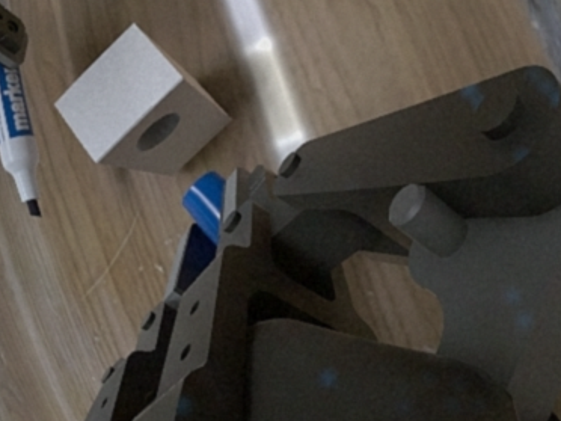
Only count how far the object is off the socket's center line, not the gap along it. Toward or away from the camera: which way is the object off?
Toward the camera
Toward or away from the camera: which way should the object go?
Away from the camera
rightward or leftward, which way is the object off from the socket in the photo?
leftward
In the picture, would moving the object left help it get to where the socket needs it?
No
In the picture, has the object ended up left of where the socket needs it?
Yes
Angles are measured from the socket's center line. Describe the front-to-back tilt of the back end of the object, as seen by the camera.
Leaning toward the camera
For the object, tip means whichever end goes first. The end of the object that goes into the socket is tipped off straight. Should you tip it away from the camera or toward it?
toward
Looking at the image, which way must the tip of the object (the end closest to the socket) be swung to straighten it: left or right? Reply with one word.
right
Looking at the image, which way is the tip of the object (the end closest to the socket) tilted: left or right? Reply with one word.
left
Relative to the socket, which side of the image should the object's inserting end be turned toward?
Right
